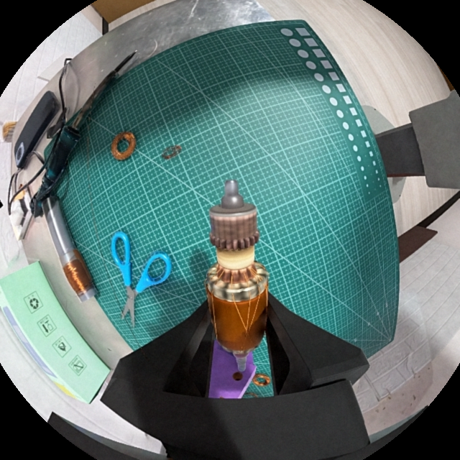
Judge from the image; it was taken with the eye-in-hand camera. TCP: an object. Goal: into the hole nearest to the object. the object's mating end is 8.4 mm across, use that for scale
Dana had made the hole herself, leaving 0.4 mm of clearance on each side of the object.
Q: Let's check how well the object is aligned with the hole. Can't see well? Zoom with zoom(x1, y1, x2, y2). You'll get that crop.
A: zoom(190, 300, 290, 400)
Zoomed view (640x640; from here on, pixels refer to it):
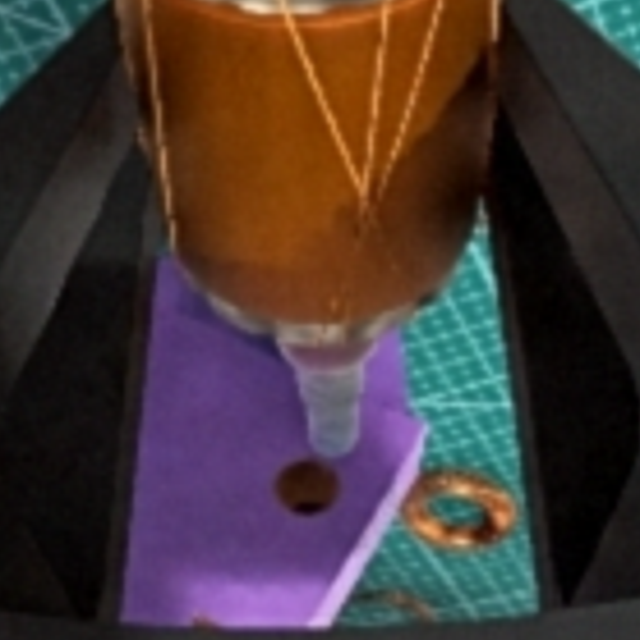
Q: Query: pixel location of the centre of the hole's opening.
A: (307, 486)
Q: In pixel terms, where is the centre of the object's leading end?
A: (333, 439)
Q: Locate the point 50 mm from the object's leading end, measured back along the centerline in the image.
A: (324, 251)
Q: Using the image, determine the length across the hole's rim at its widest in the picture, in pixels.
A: 61 px
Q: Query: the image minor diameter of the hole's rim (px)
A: 52 px
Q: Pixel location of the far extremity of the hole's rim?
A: (306, 460)
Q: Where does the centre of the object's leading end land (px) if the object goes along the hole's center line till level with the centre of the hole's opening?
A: (334, 482)
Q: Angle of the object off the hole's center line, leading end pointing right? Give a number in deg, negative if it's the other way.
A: 0.6
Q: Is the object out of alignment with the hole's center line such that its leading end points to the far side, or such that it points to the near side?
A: near side
